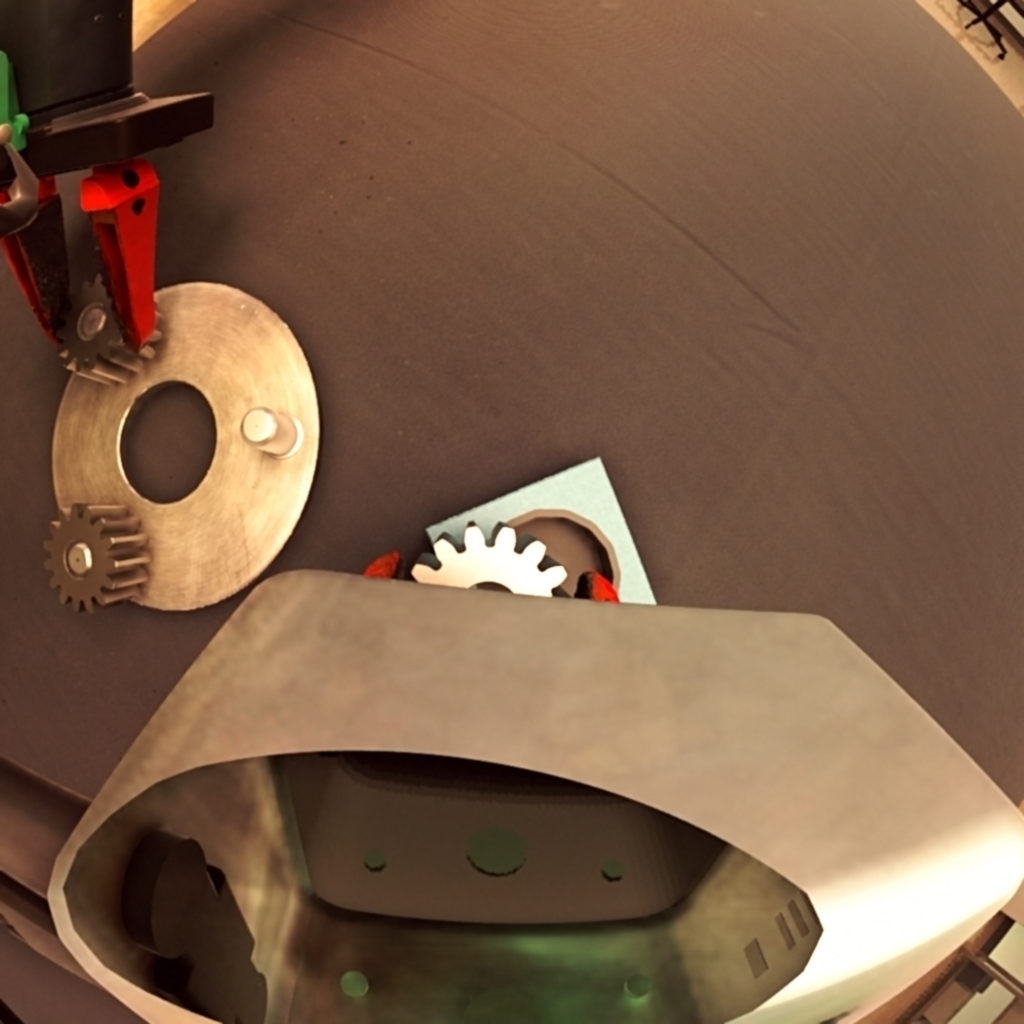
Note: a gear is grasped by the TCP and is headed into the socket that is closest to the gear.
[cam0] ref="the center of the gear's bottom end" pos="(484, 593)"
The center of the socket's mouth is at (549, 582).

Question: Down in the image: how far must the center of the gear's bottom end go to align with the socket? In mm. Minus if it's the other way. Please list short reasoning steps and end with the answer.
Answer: Leading end at (484, 593), socket at (549, 582)
Gap along the axis ≈ 25.5 mm
Pushed straight in, it lands at (481, 580)
Its miss has a component of 2.6 px up in the image
Scale that way ≈ 2.92 px/mm
Offset = 2.6 / 2.92 = 0.9 mm
So: 0.9

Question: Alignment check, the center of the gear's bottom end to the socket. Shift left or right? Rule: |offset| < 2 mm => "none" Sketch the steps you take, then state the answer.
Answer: Leading end at (484, 593), socket at (549, 582)
Gap along the axis ≈ 25.5 mm
Pushed straight in, it lands at (481, 580)
Its miss has a component of 68.5 px left
Scale that way ≈ 2.95 px/mm
Offset = 68.5 / 2.95 = 23.2 mm
So: right
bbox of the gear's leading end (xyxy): [412, 520, 557, 663]
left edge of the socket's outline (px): (483, 583)
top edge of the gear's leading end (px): (484, 519)
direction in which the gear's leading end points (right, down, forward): [-0.09, -0.03, 1.00]
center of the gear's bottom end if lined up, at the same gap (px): (564, 594)
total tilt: 1 degree
